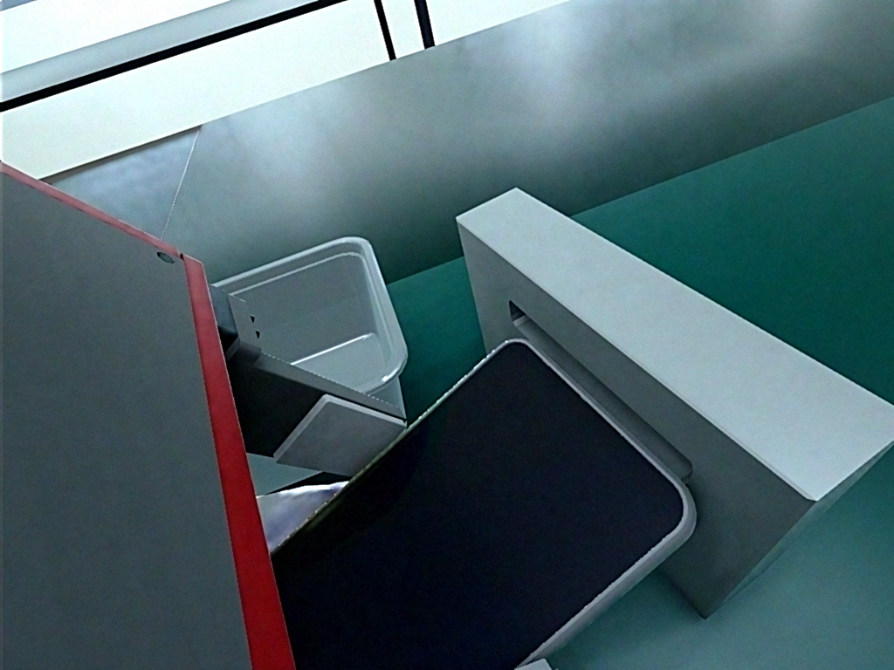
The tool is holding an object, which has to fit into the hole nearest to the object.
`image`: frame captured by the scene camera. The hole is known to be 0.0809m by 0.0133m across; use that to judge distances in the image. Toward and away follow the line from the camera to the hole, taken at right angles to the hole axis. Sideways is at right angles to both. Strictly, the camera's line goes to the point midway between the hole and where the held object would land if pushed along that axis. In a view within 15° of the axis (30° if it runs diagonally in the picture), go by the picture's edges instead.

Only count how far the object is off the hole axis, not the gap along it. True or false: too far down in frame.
True
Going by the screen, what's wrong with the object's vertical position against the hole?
It's low
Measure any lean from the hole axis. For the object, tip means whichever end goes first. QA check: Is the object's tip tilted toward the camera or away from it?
The tip is tilted 17° toward the camera.
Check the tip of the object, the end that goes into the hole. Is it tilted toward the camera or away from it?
Toward the camera
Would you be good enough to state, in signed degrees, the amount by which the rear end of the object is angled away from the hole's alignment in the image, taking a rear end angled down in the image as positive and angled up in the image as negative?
+9°
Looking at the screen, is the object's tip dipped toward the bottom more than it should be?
No
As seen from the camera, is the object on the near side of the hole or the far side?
near
